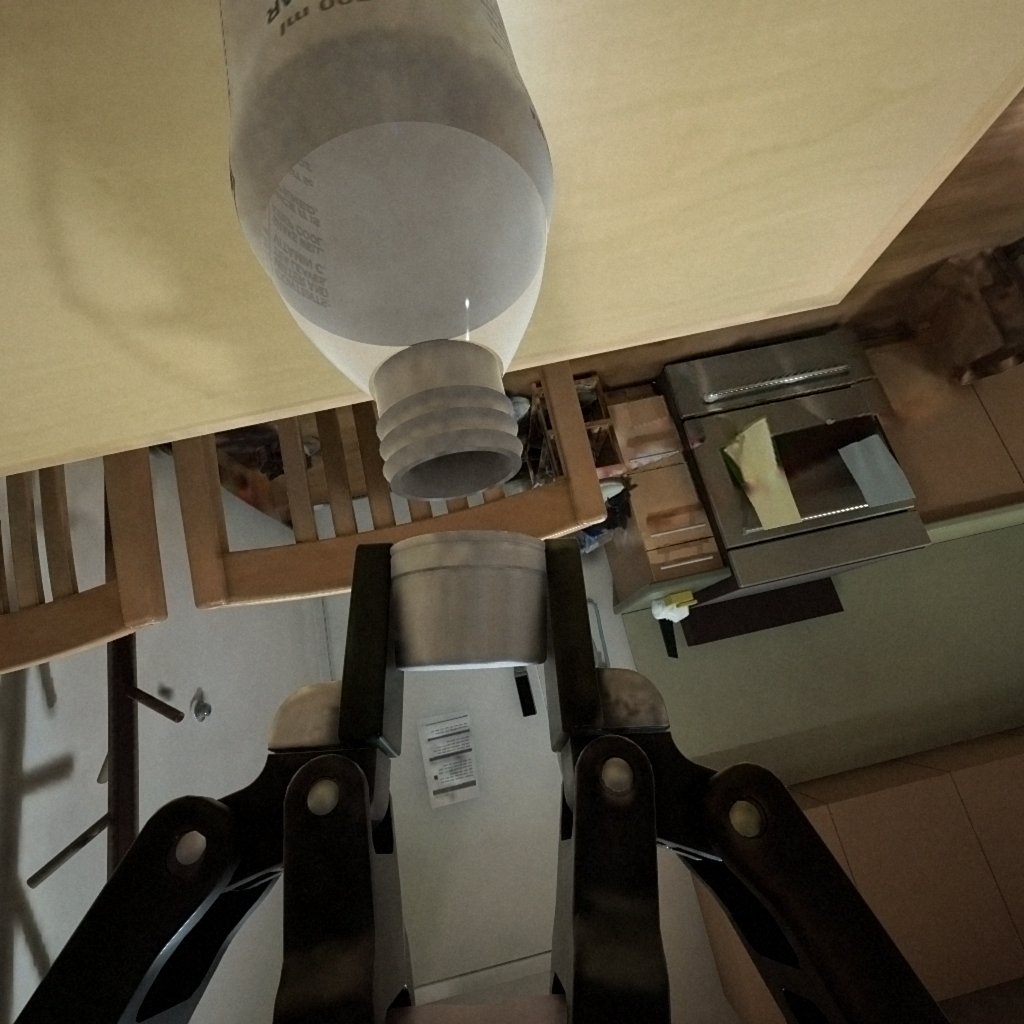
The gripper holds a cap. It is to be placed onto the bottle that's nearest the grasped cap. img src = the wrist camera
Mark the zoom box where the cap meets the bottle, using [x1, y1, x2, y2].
[260, 340, 630, 710]
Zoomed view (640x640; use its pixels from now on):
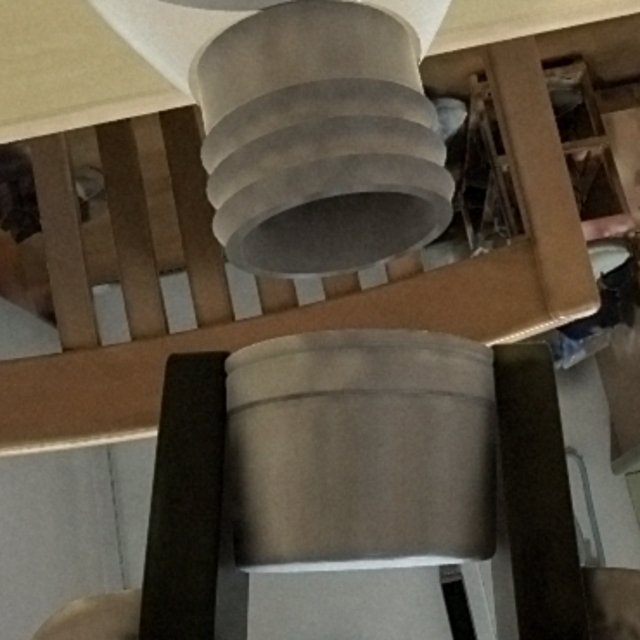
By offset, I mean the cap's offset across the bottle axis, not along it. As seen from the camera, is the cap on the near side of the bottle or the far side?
far
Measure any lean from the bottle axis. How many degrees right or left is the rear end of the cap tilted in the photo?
9.7° left.
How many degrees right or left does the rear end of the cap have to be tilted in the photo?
9.7° right.
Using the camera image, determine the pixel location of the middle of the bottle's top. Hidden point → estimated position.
(341, 236)
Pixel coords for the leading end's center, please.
(362, 364)
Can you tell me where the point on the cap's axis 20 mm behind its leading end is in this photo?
(366, 535)
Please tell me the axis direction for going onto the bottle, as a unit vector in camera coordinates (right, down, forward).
[-0.22, -0.93, 0.29]
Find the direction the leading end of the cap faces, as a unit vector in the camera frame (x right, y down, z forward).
[-0.05, -0.95, 0.30]
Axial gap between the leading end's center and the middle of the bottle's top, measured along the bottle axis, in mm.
11 mm
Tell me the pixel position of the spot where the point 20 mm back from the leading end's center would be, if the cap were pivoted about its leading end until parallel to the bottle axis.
(396, 531)
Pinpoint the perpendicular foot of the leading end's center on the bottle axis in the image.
(360, 332)
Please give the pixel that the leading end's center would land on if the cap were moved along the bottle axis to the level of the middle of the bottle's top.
(345, 279)
